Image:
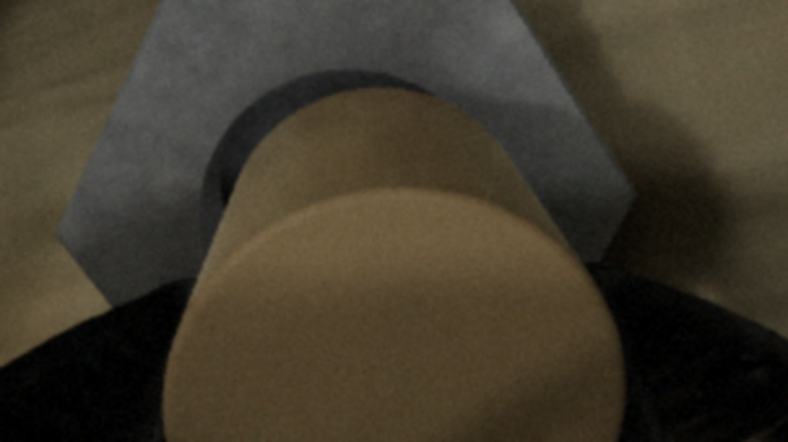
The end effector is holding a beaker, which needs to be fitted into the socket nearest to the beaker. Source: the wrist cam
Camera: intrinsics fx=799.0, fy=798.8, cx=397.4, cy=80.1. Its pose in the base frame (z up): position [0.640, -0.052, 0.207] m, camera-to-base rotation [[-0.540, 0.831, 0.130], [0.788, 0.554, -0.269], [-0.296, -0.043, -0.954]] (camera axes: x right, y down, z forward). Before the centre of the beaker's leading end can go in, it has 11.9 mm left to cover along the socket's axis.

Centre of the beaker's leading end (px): [379, 232]
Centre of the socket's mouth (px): [349, 215]
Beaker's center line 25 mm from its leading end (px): [385, 292]
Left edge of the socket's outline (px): [199, 216]
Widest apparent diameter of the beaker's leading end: 300 px
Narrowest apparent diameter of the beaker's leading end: 280 px
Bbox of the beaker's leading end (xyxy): [228, 86, 527, 367]
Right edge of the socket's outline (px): [496, 214]
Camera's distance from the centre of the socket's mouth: 16.9 cm
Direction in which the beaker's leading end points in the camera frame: [-0.07, -0.20, 0.98]
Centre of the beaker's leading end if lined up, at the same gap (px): [348, 236]
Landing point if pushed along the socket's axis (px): [378, 211]

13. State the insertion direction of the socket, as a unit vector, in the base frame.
[0.00, -0.40, -0.92]

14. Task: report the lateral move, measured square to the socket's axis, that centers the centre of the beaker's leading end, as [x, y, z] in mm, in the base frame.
[3.8, -4.3, 1.9]

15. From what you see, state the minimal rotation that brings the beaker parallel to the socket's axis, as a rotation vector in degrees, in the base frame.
[2, 0, 0]

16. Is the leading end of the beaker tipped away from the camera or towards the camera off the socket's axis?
Towards

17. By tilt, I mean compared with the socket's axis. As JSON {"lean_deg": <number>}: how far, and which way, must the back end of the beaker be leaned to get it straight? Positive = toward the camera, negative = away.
{"lean_deg": 2}

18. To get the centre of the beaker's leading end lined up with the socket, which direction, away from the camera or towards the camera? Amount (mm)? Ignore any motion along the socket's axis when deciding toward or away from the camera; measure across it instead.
Away, 1 mm

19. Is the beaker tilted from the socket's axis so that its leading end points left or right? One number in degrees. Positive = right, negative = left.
-1

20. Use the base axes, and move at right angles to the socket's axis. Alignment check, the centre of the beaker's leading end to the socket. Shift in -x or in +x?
+x
